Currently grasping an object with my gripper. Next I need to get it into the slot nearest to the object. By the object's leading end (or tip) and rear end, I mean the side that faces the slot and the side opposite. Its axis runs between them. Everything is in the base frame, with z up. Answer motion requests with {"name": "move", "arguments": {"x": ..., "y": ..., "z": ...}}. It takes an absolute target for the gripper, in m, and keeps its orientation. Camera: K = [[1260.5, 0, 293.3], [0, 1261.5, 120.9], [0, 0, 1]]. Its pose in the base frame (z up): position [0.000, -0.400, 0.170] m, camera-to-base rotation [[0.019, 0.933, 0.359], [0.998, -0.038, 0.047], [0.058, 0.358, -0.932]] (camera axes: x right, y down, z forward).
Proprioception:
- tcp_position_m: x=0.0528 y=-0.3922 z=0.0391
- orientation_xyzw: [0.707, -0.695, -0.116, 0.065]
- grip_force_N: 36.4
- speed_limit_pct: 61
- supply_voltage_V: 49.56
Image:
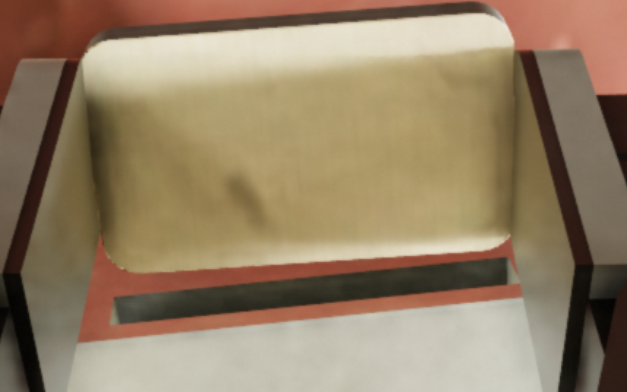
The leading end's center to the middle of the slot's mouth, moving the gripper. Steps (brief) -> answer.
Now at x=0.0528 y=-0.3922 z=0.0391
Move by x=0.0075 y=0.0006 z=-0.0047
x: 0.0528 + 0.0075 = 0.0603
y: -0.3922 + 0.0006 = -0.3916
z: 0.0391 - 0.0047 = 0.0344
Answer: {"name": "move", "arguments": {"x": 0.0603, "y": -0.3916, "z": 0.0344}}
